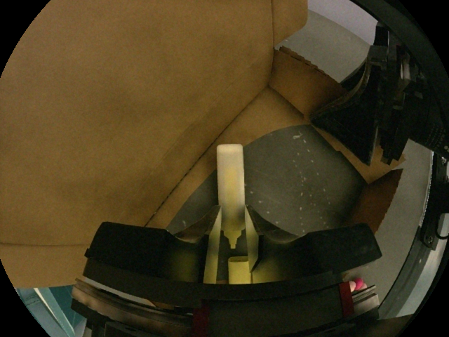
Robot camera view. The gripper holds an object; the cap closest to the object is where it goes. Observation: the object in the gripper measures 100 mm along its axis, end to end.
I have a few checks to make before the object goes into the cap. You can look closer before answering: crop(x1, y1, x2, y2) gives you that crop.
crop(180, 200, 280, 300)
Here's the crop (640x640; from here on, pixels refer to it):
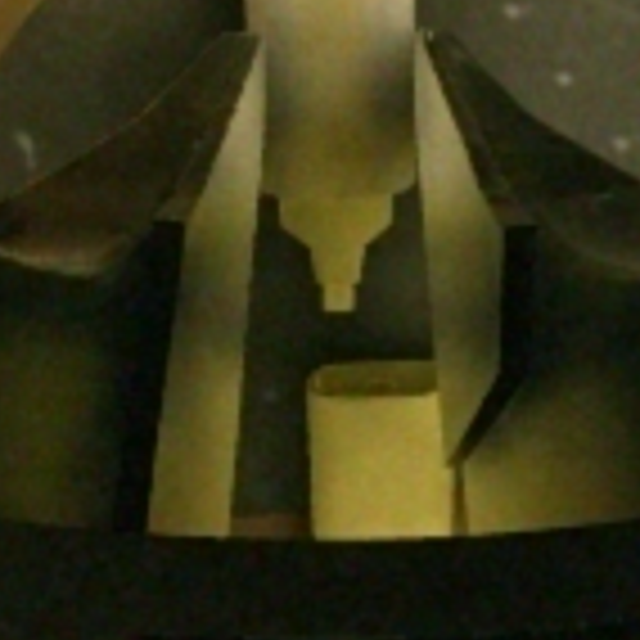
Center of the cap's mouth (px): x=380, y=379
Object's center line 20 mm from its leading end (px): x=335, y=194
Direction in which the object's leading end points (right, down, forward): [0.04, 1.00, 0.06]
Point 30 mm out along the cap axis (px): x=376, y=207
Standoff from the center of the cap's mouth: 15.3 mm
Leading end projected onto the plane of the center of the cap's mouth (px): x=341, y=396

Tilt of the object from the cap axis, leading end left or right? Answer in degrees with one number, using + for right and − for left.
-1

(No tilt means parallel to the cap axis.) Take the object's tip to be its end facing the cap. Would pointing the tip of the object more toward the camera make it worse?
No

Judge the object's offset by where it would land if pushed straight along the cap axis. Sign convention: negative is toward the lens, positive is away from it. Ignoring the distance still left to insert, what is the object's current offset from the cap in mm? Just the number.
-6.5
